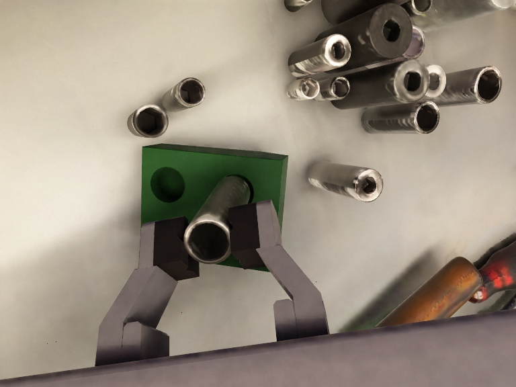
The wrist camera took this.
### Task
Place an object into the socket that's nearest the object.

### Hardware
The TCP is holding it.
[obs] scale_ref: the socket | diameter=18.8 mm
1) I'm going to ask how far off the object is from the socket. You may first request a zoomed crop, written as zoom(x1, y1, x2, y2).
zoom(150, 140, 280, 270)
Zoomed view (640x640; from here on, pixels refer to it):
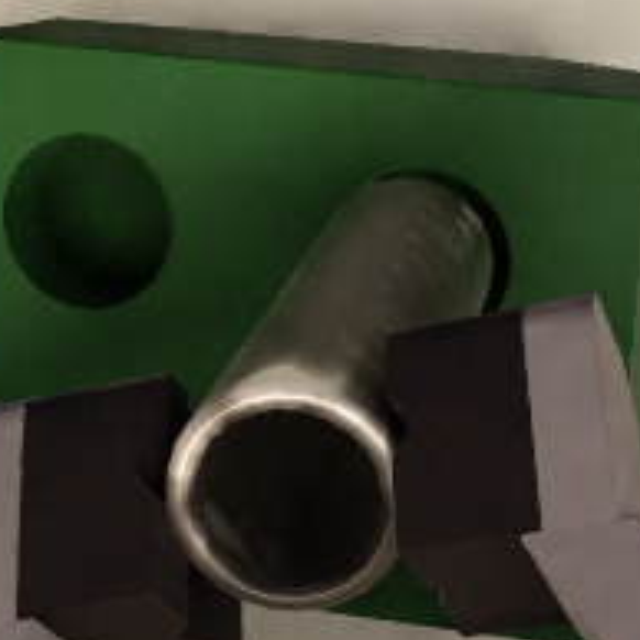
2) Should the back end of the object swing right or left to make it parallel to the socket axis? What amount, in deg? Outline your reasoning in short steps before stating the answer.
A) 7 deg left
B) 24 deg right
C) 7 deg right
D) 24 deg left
Leading end at (408, 260)
50 mm back along its center line: (320, 437)
If it were straight, that would be at (240, 385)
The difference has a component of 77.0 px right
At about 13.2 px/mm, that's 77.0 / 13.2 = 5.8 mm
Its back end leans asin(5.8 / 50) = 7° that way, so its leading end points left
So: A
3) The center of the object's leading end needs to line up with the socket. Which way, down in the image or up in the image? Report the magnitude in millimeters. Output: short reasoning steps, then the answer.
Leading end at (408, 260), socket at (420, 259)
Gap along the axis ≈ 10.2 mm
Pushed straight in, it lands at (432, 241)
Its miss has a component of 18.0 px up in the image
Scale that way ≈ 9.6 px/mm
Offset = 18.0 / 9.6 = 1.9 mm
So: down, 1.9 mm
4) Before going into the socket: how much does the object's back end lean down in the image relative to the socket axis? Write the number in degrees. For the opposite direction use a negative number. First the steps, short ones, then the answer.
Leading end at (408, 260)
50 mm back along its center line: (320, 437)
If it were straight, that would be at (240, 385)
The difference has a component of 49.7 px down in the image
At about 13.3 px/mm, that's 49.7 / 13.3 = 3.7 mm
Its back end leans asin(3.7 / 50) = 4° that way, so its leading end points up in the image
So: 4
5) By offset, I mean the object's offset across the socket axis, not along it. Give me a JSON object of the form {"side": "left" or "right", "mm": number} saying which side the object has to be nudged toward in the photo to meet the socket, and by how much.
{"side": "left", "mm": 1.2}
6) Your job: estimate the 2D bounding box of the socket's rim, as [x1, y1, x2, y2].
[332, 167, 511, 349]
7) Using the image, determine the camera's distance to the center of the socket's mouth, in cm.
20.2 cm
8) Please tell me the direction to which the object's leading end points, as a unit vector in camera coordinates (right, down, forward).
[0.07, -0.26, 0.96]
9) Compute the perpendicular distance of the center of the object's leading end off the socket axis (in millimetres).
2.2 mm
